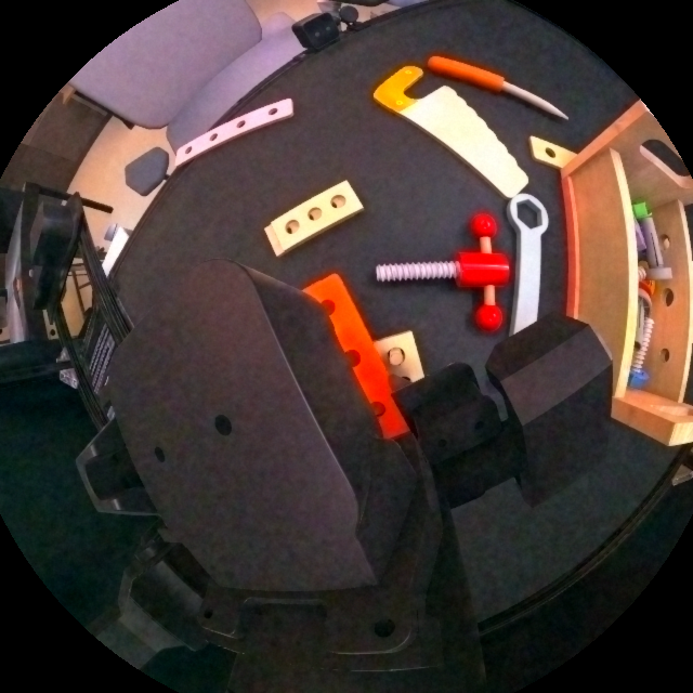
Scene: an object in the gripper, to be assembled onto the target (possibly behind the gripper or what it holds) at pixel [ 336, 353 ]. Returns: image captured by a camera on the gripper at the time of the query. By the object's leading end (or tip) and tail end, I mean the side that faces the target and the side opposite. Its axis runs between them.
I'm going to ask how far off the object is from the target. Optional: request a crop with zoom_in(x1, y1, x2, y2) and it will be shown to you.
zoom_in(230, 200, 500, 470)
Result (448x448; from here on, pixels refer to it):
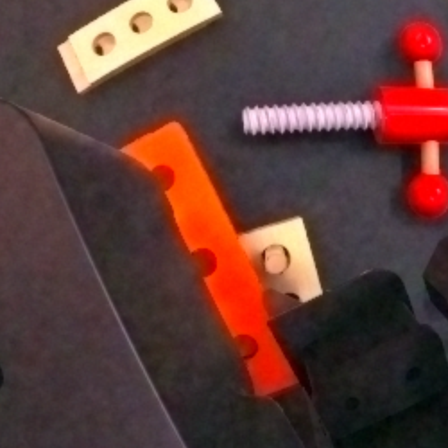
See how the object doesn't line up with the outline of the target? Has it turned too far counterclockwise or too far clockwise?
counterclockwise
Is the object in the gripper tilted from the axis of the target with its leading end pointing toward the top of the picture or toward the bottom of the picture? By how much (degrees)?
Down, 6°
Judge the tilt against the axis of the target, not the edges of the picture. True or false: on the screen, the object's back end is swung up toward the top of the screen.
True
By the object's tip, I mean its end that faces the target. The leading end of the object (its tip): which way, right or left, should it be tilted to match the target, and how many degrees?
Left, 4°
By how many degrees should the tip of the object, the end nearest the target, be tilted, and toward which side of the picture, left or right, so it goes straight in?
4° to the left
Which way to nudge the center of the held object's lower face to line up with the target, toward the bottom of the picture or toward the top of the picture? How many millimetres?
Up, 0.1 mm
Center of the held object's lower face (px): (207, 263)
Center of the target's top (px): (176, 254)
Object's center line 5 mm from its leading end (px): (204, 264)
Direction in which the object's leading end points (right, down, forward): [0.25, 0.01, 0.97]
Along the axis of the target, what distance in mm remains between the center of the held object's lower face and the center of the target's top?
Can't tell exactly when looking along the axis: probably 19 to 40 mm. A look from the side would settle it.
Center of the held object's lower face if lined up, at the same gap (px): (163, 262)
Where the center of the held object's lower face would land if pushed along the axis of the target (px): (215, 256)
